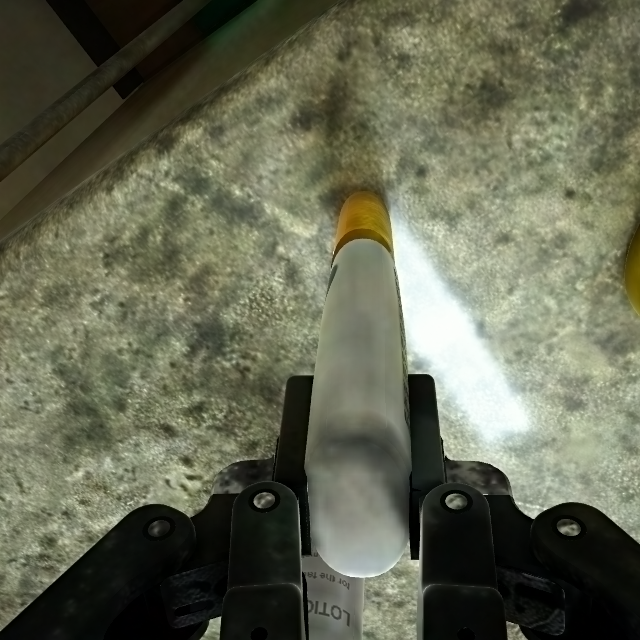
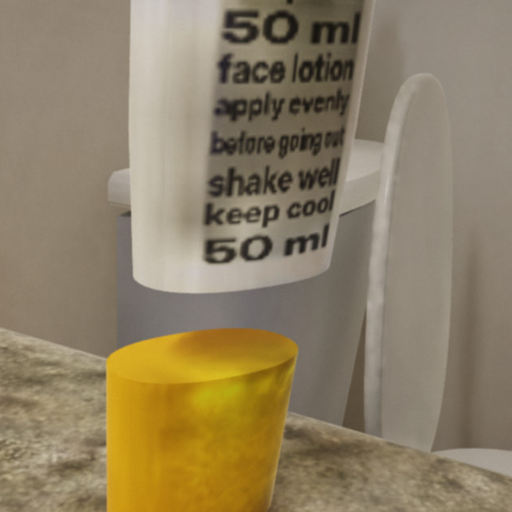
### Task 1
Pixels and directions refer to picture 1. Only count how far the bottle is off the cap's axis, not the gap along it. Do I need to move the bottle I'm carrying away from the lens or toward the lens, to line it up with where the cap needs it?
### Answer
I need to move it away from the lens.
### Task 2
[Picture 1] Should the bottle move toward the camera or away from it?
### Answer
away
